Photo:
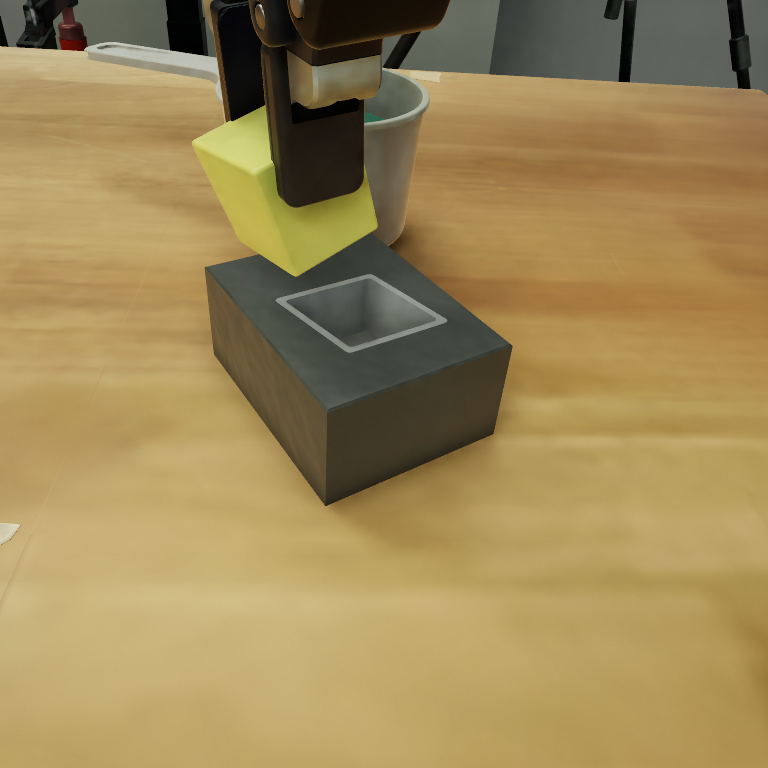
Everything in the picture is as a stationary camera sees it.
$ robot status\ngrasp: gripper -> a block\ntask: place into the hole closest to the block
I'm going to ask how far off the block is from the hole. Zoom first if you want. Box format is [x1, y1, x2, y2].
[70, 160, 440, 530]
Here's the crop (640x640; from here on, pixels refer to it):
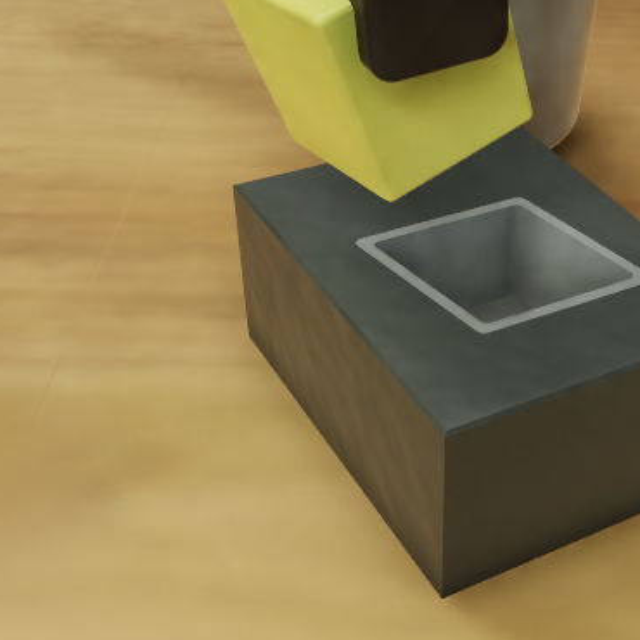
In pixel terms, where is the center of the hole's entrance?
(503, 259)
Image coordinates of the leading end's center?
(412, 130)
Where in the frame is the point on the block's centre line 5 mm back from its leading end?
(402, 106)
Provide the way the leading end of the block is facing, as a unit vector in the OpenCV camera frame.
[0.21, 0.62, 0.76]
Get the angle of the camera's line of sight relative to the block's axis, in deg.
53.9°
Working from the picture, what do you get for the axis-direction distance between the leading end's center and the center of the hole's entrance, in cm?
2.00 cm
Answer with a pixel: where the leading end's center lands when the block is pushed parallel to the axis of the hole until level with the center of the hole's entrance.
(412, 234)
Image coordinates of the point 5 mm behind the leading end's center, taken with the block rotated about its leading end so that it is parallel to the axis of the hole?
(411, 102)
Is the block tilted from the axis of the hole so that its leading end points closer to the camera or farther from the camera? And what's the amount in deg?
Farther, 11.3°
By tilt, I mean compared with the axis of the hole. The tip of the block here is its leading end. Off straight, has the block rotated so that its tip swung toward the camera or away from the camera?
Away from the camera
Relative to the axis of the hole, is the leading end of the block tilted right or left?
Right
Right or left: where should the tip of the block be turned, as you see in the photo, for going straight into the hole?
left
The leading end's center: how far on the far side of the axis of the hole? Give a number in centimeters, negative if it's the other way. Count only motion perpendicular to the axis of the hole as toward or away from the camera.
0.72
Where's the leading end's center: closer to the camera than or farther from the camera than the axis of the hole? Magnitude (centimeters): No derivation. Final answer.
Farther, 0.72 cm
